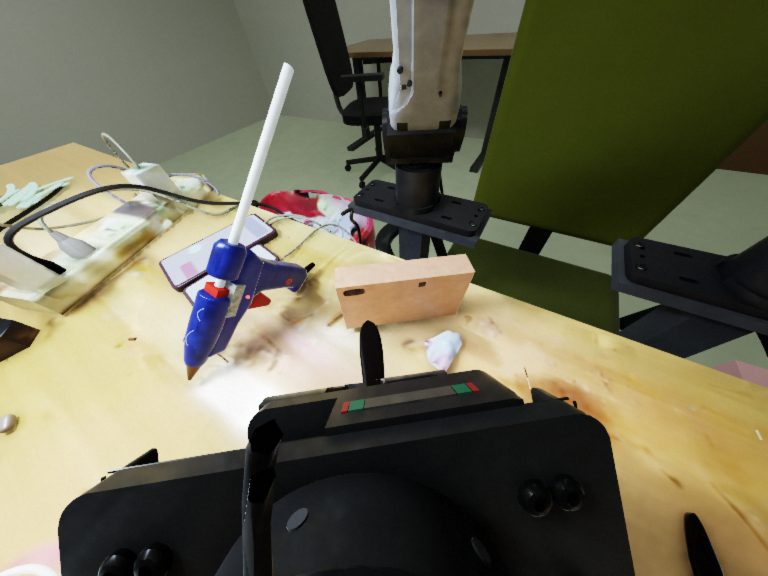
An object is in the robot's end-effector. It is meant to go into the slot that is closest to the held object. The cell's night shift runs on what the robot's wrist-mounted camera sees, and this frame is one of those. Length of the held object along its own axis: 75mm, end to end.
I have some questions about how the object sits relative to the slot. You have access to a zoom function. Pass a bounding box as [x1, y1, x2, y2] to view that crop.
[280, 250, 440, 410]
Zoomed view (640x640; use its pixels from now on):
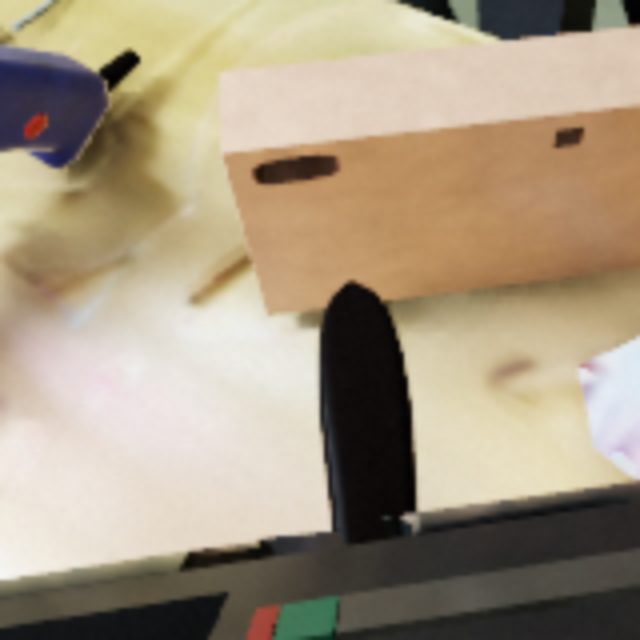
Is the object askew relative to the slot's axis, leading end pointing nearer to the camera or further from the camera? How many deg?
nearer, 2°
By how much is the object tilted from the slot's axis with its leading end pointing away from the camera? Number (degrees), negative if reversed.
-2
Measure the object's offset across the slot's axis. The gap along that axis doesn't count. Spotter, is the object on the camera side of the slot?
Yes
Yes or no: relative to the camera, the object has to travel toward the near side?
No
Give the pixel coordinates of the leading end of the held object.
(352, 287)
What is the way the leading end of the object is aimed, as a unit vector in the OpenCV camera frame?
[-0.12, -0.80, 0.59]
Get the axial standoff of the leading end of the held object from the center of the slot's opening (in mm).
30.7 mm
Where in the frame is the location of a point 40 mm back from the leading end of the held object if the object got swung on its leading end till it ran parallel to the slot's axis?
(377, 503)
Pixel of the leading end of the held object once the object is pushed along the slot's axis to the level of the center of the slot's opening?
(338, 159)
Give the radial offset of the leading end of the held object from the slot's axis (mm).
9.2 mm
